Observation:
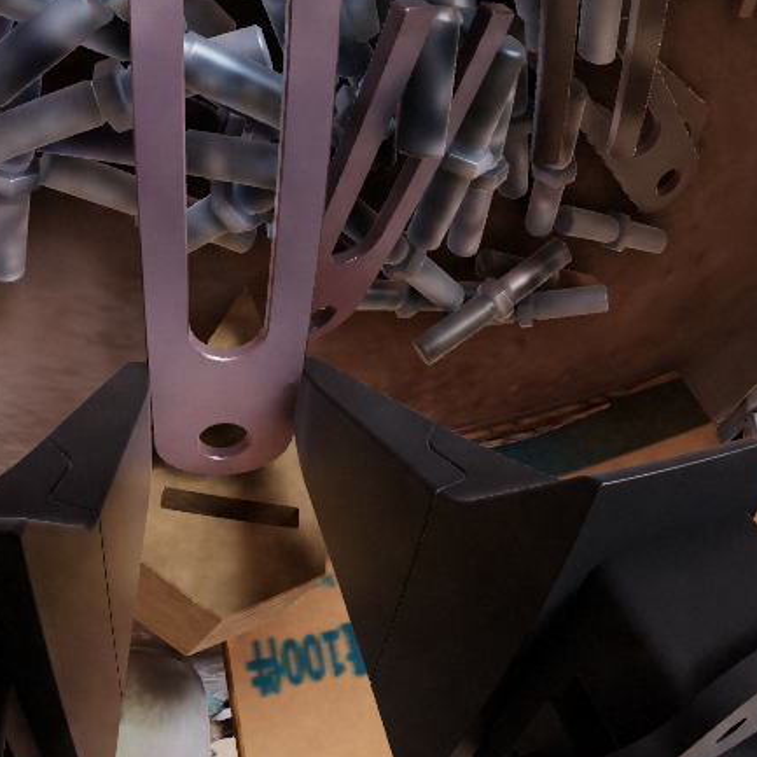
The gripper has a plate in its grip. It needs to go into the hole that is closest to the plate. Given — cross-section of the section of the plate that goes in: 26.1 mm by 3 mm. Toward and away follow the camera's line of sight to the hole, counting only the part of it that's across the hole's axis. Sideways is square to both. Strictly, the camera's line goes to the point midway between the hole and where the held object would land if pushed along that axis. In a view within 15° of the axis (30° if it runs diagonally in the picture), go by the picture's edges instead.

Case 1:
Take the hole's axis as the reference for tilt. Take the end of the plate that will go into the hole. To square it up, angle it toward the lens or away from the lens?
Away from the lens
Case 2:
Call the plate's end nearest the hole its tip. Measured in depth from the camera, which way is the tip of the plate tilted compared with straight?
Toward the camera
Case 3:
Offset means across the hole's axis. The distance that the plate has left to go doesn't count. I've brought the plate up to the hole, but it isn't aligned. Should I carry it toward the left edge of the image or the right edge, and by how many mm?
The right edge, 5.2 mm
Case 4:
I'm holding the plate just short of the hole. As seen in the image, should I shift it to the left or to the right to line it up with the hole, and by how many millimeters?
To the right, 5.2 mm
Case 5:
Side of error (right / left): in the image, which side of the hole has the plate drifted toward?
Left
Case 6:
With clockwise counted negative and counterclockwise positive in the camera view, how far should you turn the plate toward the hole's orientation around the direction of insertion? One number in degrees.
-6.8°
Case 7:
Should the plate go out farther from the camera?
No
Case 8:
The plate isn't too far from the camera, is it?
Yes, it is.
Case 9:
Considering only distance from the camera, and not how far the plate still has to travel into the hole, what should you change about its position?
Move it closer to the camera
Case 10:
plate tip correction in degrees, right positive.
-14.7
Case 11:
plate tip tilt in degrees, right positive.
14.7
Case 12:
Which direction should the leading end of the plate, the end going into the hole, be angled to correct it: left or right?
left
